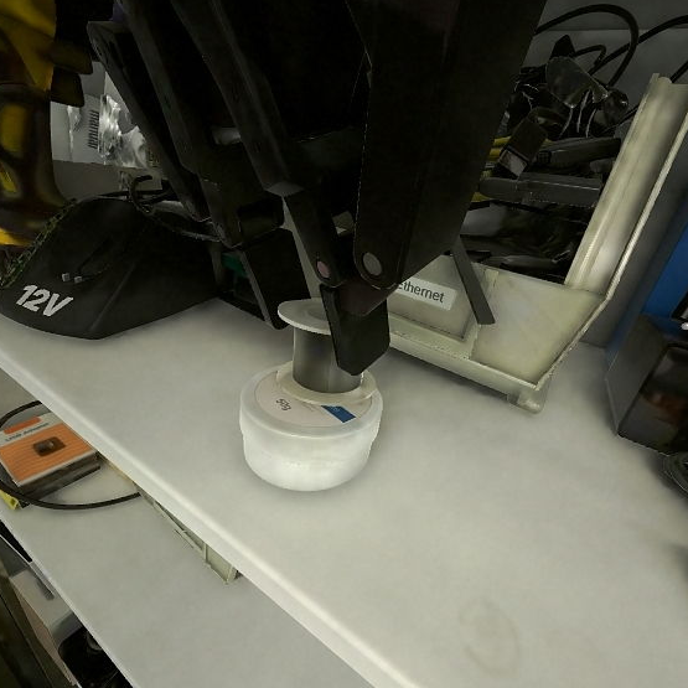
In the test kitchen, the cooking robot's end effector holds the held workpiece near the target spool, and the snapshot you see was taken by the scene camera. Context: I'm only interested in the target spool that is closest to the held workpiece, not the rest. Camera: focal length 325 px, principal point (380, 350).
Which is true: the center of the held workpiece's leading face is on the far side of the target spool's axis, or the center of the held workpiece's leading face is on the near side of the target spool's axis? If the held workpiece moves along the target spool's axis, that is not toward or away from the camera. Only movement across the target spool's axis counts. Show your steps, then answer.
Lower end at (327, 379), target spool at (315, 391)
Gap along the axis ≈ 1.3 mm
Pushed straight on, it lands at (327, 382)
Its miss has a component of 10.9 px to the far side
Scale that way ≈ 1.22 px/mm
Offset = 10.9 / 1.22 = 8.9 mm
Answer: far side
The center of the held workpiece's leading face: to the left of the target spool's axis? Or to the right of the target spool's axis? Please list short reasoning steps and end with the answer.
Lower end at (327, 379), target spool at (315, 391)
Gap along the axis ≈ 1.3 mm
Pushed straight on, it lands at (327, 382)
Its miss has a component of 10.1 px right
Scale that way ≈ 2.28 px/mm
Offset = 10.1 / 2.28 = 4.4 mm
Answer: right
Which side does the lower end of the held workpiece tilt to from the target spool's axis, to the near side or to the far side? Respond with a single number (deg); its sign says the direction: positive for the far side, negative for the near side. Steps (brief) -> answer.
If it were straight, the held workpiece would be seen about 59° from end-on
It's seen about 60° from end-on
Its top leans 60 - 59 = 1° to the far side, so its lower end points to the near side
Answer: -1
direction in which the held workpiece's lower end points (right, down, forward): [-0.17, 0.90, 0.40]
